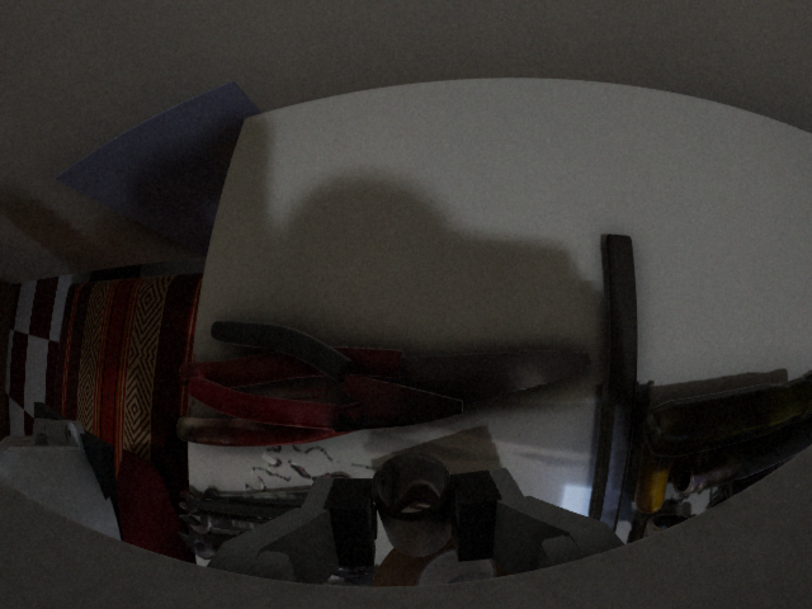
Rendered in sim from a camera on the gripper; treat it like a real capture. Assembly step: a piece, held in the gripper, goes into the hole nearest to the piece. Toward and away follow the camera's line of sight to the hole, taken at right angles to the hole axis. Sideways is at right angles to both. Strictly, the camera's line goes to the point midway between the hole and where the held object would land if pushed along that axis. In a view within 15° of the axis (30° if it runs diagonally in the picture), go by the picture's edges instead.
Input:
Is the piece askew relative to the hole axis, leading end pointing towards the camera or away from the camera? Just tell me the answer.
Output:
Away
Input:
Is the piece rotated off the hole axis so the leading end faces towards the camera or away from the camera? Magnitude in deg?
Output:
20 deg away
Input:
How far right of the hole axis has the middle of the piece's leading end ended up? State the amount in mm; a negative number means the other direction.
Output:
0
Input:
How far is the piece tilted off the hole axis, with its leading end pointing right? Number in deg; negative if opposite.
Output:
-9
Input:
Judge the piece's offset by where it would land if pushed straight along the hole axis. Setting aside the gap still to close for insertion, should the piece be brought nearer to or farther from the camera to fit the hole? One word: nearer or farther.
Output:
nearer
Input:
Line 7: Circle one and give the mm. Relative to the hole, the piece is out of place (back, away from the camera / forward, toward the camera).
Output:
Back, away from the camera, 14 mm
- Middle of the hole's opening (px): x=455, y=579
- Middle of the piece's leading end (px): x=419, y=527
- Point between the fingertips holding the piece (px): x=412, y=495
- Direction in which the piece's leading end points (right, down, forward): [0.11, 0.88, 0.47]
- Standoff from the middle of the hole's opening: 15 mm
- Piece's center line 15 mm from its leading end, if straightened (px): x=400, y=496
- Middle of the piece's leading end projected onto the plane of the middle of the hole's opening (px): x=436, y=553
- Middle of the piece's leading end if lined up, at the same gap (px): x=438, y=555
